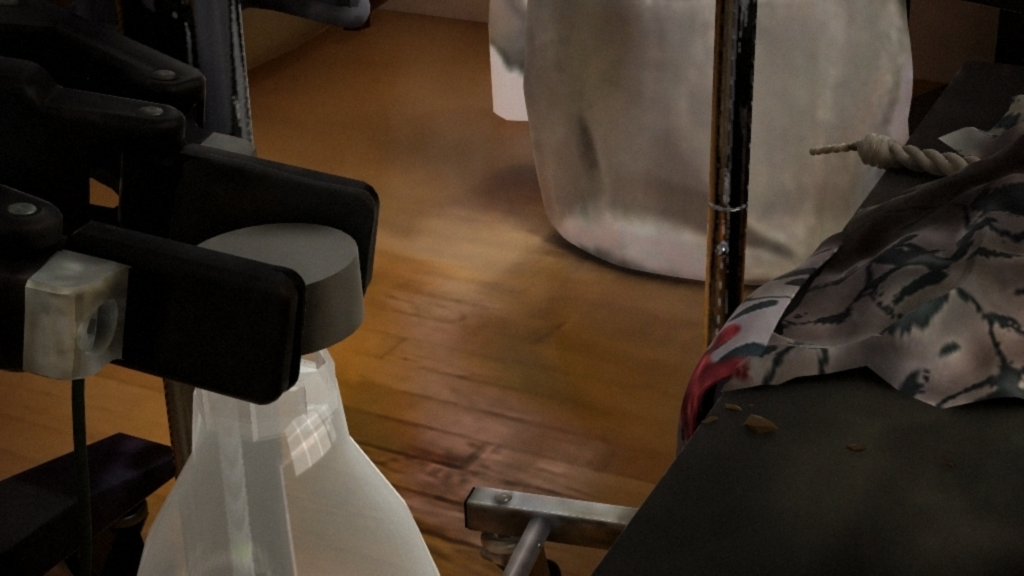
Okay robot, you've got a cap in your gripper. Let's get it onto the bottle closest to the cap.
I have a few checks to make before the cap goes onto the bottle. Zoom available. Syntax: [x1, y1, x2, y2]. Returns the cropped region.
[160, 180, 450, 470]
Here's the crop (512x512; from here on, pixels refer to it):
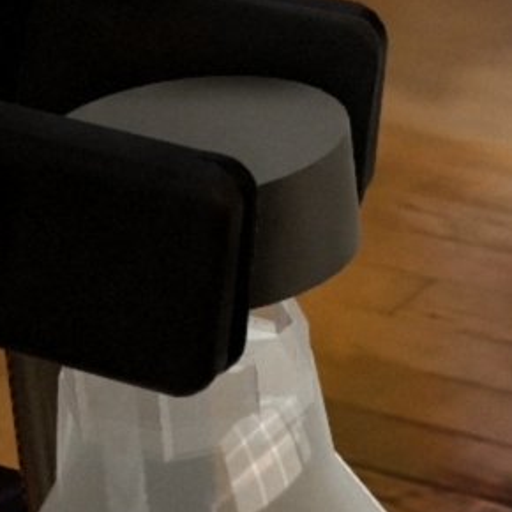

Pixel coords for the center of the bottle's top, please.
(182, 322)

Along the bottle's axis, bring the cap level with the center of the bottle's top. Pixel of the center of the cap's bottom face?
(214, 331)

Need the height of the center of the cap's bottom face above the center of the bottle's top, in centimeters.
0.88

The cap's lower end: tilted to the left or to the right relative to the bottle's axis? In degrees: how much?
2 deg right

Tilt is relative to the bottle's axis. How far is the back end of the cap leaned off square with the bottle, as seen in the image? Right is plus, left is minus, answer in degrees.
-2°

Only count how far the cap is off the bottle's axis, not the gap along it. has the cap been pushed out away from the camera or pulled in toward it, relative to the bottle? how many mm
pulled in toward the camera, 2.7 mm

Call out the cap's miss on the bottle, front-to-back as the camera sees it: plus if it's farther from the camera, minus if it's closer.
-2.7 mm

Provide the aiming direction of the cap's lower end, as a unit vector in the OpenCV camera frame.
[0.06, 0.91, 0.41]

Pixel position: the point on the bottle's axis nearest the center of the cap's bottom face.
(174, 241)

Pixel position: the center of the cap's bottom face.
(207, 250)

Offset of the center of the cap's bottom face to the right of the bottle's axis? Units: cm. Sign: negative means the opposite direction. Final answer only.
0.30

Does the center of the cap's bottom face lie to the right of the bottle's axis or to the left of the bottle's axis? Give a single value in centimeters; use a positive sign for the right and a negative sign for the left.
0.30
